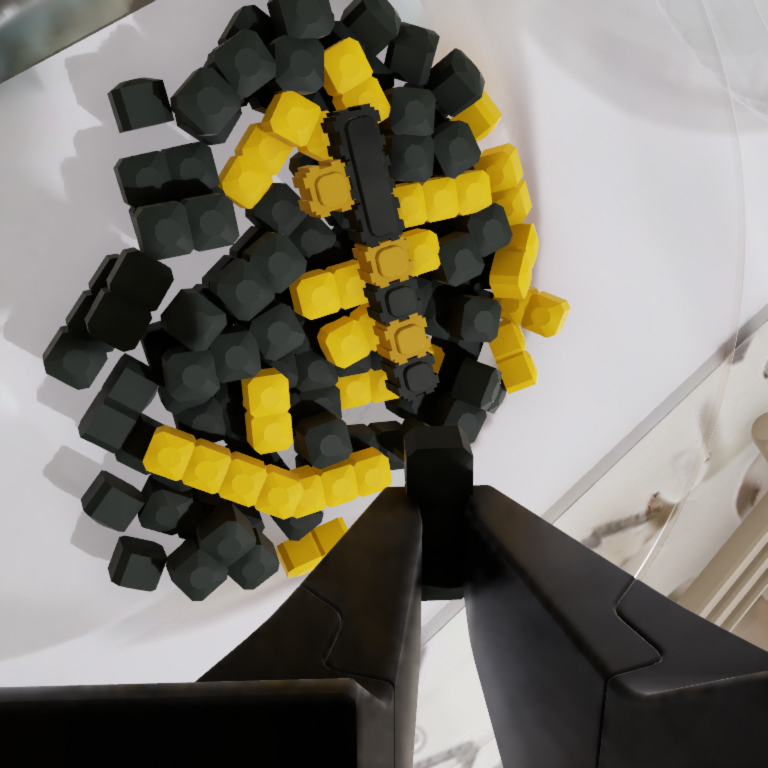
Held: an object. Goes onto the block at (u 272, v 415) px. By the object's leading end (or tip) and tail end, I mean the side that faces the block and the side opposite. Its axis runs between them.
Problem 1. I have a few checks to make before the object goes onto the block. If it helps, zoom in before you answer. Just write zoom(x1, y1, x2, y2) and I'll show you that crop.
zoom(160, 320, 540, 700)
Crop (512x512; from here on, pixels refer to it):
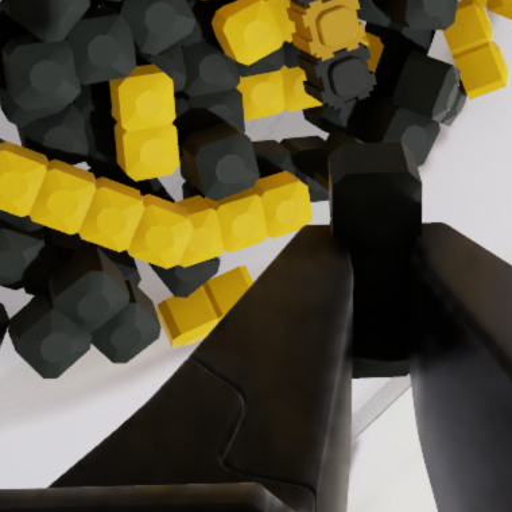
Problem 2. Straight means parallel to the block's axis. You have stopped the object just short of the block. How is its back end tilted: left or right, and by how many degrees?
Left, 21°
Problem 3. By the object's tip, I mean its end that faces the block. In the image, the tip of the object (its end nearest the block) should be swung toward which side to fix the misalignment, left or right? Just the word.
left
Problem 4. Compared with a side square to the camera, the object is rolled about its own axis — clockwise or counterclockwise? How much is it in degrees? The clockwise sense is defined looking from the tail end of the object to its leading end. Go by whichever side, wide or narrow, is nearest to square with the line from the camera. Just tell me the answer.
Clockwise, 8°
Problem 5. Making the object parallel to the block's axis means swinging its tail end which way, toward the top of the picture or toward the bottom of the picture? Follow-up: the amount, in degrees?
Up, 8°
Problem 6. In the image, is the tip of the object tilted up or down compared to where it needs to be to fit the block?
up
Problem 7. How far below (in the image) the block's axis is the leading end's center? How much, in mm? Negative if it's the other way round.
+1
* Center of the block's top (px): [151, 129]
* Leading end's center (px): [371, 244]
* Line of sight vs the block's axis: 22°
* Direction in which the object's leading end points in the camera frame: [-0.03, -0.38, 0.92]
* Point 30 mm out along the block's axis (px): [226, 202]
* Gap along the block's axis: 44 mm
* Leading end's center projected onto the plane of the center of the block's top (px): [227, 130]
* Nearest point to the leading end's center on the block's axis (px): [273, 248]
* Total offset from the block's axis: 11 mm
